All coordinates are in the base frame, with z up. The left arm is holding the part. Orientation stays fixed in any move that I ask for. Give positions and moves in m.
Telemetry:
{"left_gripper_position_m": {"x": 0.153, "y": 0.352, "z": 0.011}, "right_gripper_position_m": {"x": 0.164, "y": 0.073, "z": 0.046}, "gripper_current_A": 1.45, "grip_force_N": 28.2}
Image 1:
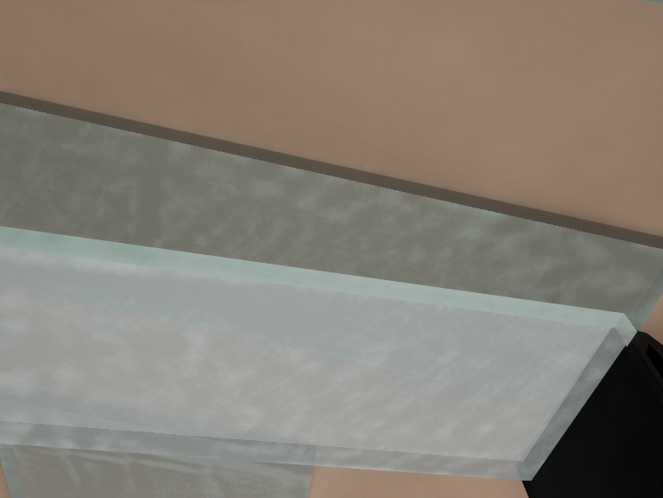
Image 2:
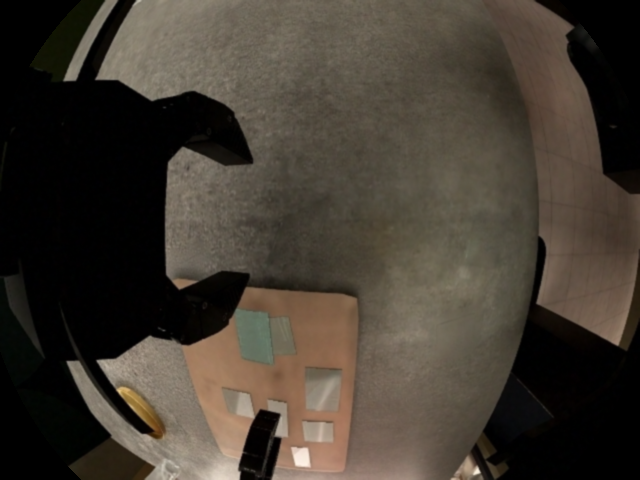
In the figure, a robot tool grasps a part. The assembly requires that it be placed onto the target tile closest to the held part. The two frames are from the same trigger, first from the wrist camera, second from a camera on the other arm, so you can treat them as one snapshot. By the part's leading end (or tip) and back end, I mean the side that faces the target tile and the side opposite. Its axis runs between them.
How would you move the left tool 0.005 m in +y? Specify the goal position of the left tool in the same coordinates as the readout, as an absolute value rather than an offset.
{"x": 0.153, "y": 0.357, "z": 0.011}
